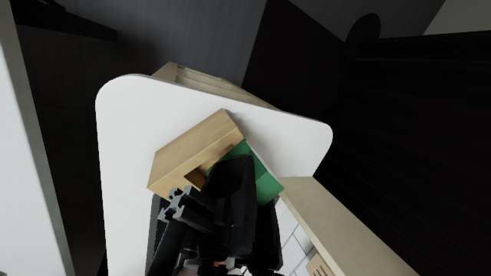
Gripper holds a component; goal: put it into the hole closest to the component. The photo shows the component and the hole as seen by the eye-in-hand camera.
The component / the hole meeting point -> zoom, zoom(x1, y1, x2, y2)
zoom(130, 70, 300, 240)
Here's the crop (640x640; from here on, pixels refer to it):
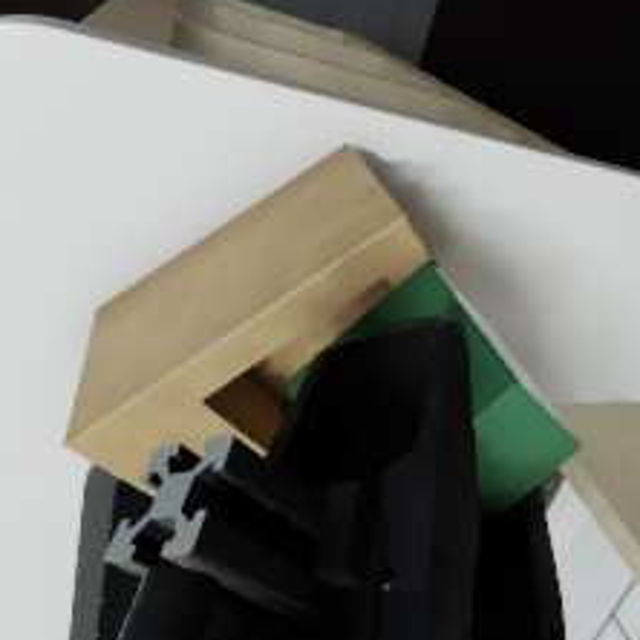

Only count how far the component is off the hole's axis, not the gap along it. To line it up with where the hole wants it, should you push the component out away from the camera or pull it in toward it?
Push out

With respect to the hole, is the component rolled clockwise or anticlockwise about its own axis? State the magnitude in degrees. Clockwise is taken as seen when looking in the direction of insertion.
anticlockwise, 8°

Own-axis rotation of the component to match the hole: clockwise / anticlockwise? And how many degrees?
clockwise, 8°

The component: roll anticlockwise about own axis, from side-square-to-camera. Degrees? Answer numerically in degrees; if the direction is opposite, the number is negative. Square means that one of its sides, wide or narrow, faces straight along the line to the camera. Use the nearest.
18

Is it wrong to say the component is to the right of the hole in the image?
No

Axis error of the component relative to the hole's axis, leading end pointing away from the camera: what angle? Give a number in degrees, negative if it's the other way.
-1

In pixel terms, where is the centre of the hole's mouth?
[335, 380]

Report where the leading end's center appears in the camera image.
[392, 350]

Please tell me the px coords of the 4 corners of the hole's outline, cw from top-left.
[200, 401], [385, 275], [449, 363], [293, 472]

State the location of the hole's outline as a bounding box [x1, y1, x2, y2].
[200, 275, 449, 472]

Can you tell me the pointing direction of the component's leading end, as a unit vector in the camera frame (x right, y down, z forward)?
[-0.37, -0.48, 0.80]

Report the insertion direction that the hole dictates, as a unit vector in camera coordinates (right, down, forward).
[-0.37, -0.47, 0.80]

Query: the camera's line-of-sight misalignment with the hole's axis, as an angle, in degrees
43°

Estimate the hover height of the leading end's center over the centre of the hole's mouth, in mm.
1 mm

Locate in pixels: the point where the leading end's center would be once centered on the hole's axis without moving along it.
[337, 384]

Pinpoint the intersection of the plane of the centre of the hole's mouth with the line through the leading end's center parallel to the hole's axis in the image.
[391, 346]
